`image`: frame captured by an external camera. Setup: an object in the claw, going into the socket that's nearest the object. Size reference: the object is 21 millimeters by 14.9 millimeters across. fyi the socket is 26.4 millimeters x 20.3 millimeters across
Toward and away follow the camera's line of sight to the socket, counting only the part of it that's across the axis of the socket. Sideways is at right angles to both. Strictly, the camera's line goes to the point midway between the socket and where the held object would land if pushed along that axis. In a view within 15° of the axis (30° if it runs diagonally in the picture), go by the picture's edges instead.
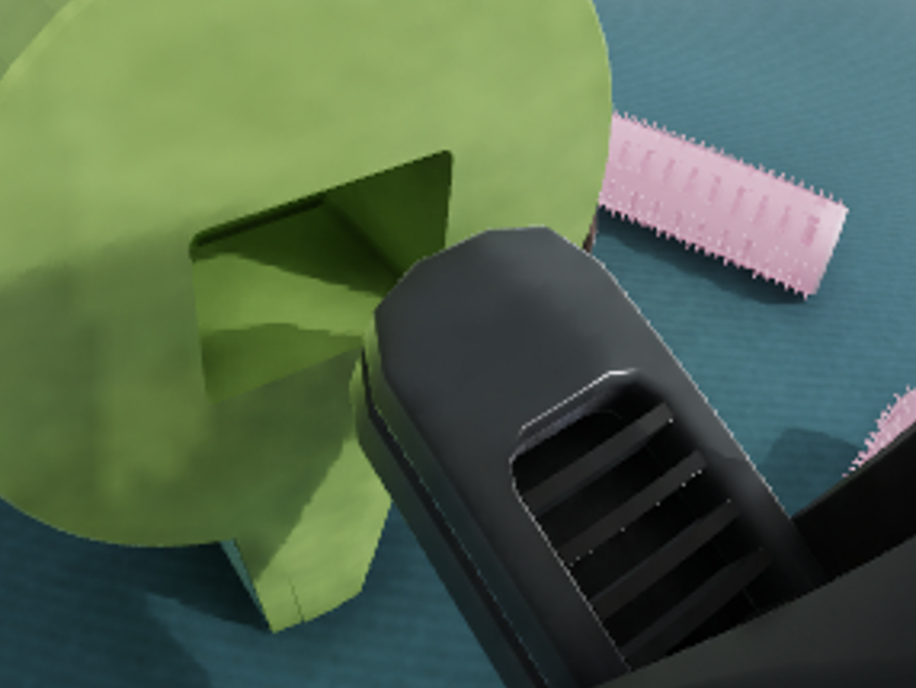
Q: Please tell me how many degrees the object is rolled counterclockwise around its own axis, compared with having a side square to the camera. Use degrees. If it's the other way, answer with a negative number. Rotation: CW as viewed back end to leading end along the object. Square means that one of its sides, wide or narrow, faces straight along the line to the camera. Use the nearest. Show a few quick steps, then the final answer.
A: Across its leading end, its midline runs from [361, 324] to [497, 259]
Square to the camera, that would run from [364, 340] to [500, 240]
So it's rolled about 28° clockwise
Answer: -28
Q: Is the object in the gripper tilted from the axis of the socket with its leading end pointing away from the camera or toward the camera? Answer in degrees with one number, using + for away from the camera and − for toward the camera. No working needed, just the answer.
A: -16
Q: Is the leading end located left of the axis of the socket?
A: No
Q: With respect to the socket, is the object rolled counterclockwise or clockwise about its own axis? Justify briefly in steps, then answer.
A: Across its leading end, its midline runs from [361, 324] to [497, 259]
Matched to the socket, that would run from [362, 321] to [496, 262]
So it's rolled about 4° counterclockwise
Answer: Counterclockwise
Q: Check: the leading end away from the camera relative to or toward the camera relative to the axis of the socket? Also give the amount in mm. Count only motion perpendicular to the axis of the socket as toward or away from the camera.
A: Toward, 0.2 mm
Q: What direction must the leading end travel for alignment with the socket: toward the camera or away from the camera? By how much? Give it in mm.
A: Away, 0.2 mm
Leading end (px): [432, 291]
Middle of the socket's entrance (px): [330, 280]
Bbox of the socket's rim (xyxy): [187, 146, 454, 406]
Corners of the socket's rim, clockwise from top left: [187, 234], [454, 146], [437, 313], [207, 406]
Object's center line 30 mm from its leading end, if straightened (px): [684, 541]
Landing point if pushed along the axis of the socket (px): [374, 234]
